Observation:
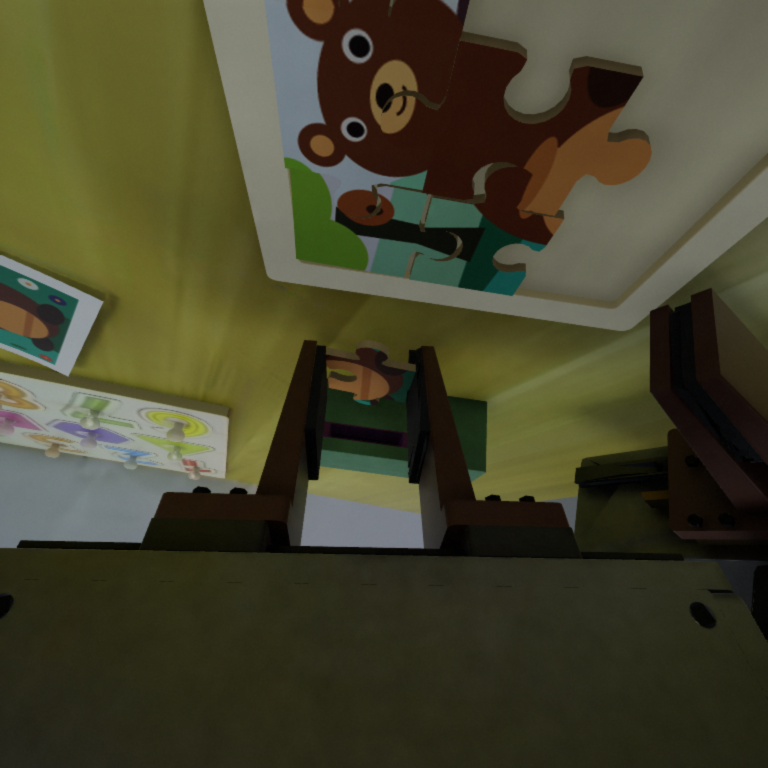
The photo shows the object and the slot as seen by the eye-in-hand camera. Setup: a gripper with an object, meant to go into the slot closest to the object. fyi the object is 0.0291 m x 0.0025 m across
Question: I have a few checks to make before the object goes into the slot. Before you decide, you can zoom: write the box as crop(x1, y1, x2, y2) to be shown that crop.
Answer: crop(280, 320, 450, 490)
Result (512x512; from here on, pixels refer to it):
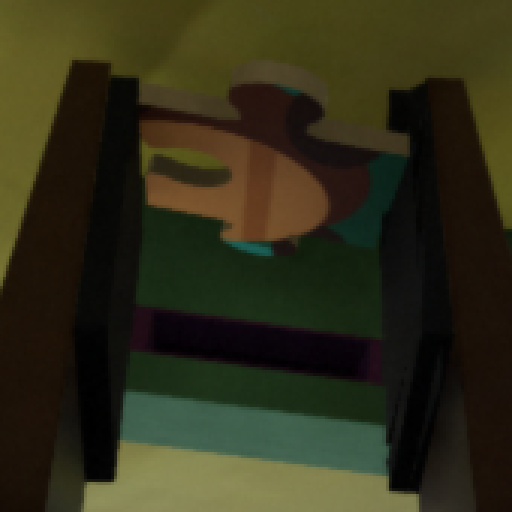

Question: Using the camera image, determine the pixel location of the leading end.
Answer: (259, 245)

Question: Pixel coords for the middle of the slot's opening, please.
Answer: (259, 345)

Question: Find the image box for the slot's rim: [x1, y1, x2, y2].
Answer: [145, 310, 371, 379]

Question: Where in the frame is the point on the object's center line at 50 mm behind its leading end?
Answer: (280, 73)

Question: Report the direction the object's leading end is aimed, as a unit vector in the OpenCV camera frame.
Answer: [-0.08, 0.38, 0.92]

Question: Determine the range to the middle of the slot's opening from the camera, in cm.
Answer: 19.3 cm

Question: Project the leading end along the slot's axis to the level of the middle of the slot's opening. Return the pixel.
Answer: (250, 295)

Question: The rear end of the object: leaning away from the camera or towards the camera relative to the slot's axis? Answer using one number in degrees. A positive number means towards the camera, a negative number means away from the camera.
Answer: 1

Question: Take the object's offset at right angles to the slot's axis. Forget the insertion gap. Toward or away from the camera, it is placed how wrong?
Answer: Too far away from the camera

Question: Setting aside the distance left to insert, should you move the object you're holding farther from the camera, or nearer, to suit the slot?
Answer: Nearer

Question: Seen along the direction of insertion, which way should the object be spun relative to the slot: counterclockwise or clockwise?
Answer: It should be spun counterclockwise.

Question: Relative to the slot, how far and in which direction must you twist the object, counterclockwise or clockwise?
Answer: Twist it 4° counterclockwise.

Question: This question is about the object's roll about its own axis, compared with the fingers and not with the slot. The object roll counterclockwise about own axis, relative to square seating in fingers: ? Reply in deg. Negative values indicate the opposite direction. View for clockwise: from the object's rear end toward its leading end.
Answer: -9

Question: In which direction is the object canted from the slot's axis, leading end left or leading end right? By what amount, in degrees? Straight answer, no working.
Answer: right, 1°

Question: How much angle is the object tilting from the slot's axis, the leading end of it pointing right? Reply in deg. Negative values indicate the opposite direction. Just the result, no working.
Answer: 1
